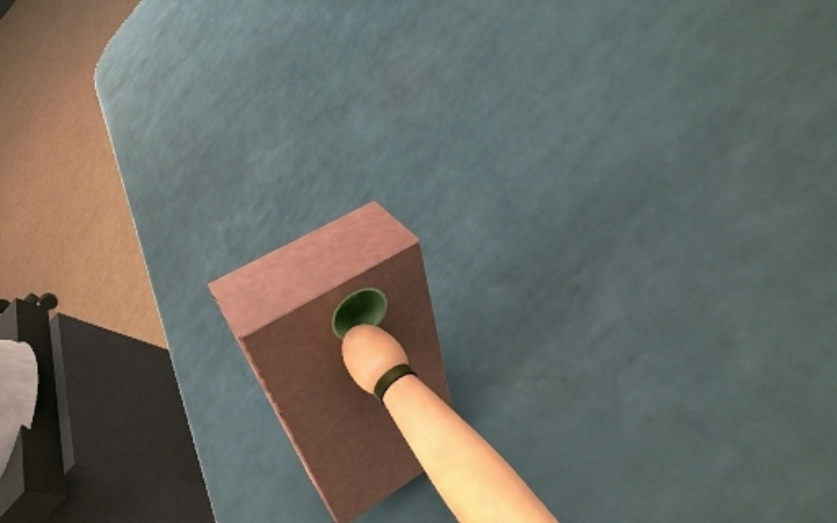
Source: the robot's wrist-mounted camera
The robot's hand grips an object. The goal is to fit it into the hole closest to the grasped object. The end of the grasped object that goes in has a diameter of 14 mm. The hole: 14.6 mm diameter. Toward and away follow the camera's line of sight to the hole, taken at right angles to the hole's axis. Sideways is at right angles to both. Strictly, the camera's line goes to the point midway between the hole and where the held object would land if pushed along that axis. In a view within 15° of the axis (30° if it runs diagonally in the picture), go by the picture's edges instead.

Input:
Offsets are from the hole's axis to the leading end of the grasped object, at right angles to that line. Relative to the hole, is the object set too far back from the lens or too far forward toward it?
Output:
Too far back from the lens, 2.3 mm.
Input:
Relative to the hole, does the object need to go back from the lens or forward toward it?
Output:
Forward toward the lens, 2.3 mm.
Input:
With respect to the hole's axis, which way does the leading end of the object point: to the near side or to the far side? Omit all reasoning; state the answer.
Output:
Near side
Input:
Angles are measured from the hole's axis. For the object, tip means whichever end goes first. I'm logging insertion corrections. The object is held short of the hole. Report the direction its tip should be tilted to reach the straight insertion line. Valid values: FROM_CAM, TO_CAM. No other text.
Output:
FROM_CAM
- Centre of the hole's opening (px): x=360, y=314
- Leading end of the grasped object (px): x=352, y=331
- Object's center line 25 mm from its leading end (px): x=409, y=401
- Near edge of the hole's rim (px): x=347, y=298
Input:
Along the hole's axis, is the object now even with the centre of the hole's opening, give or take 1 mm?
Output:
Yes
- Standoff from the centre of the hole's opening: 0.7 mm
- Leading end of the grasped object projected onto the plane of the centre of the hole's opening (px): x=351, y=330
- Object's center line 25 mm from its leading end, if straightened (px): x=403, y=394
